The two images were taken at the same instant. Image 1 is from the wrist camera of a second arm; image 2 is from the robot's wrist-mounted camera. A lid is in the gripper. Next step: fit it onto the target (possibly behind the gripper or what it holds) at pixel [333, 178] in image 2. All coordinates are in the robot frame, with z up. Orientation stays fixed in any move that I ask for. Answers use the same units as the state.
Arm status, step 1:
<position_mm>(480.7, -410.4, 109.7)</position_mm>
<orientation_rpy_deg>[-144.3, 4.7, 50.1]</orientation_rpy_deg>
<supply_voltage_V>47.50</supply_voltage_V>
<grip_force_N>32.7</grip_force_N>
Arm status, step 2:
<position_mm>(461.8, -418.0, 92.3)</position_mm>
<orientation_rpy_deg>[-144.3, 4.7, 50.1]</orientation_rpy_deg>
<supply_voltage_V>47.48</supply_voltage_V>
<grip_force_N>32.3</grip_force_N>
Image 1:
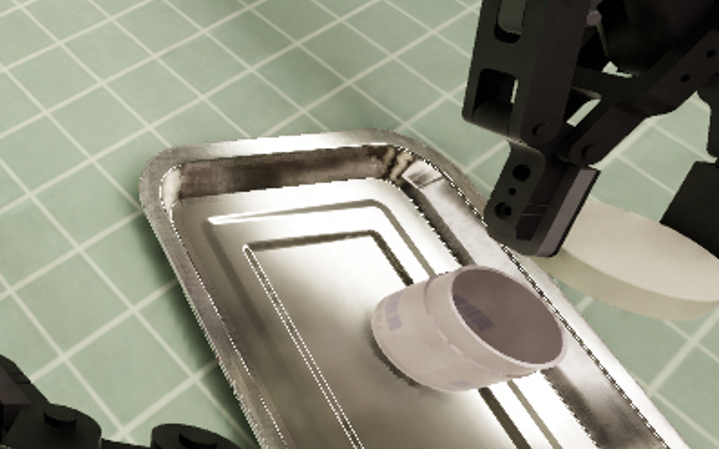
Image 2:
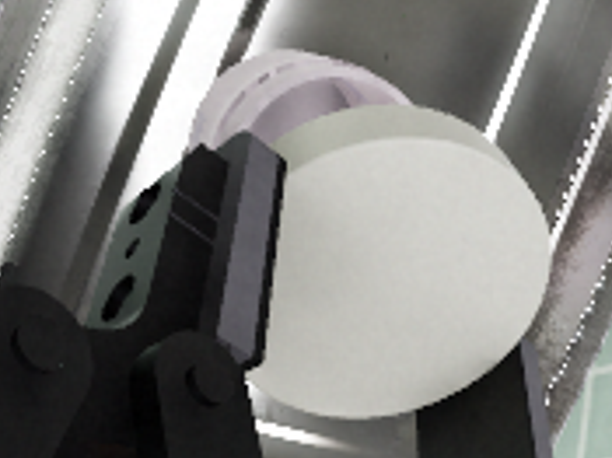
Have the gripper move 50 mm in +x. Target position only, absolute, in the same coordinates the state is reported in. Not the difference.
(511.8, -418.0, 92.3)
